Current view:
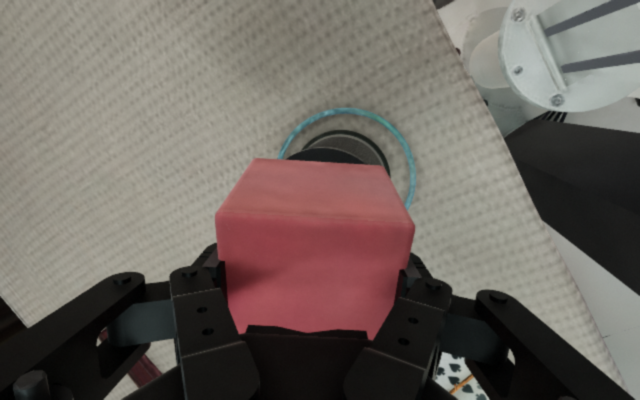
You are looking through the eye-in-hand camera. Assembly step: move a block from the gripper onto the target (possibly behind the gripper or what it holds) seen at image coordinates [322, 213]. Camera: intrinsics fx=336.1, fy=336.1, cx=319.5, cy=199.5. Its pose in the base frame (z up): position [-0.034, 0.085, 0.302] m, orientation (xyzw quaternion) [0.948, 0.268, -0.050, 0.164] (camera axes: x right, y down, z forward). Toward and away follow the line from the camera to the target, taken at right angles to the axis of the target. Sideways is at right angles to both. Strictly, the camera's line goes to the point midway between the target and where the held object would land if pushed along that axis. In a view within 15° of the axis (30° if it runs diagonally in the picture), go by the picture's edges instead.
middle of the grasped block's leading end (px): (313,219)
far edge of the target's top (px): (294,262)
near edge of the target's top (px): (355,156)
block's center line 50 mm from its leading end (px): (310,271)
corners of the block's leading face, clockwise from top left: (253,153), (384,165), (365,276), (252,266)
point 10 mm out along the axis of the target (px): (320,218)
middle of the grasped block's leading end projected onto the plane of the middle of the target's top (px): (322,204)
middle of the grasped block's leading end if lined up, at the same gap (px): (314,229)
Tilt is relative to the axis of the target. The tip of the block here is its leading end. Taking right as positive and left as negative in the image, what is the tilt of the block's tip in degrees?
-12°
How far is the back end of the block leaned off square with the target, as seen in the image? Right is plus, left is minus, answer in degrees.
12°
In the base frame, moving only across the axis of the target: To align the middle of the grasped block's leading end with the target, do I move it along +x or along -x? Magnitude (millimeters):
+x, 3 mm
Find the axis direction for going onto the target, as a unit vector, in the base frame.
[0.00, 0.00, -1.00]
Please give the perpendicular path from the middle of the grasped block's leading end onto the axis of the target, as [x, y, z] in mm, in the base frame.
[3.2, -5.2, 0.0]
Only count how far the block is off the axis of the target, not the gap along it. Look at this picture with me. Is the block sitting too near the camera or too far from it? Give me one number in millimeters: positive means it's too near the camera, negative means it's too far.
+5 mm
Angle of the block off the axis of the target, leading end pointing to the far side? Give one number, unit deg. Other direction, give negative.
-1
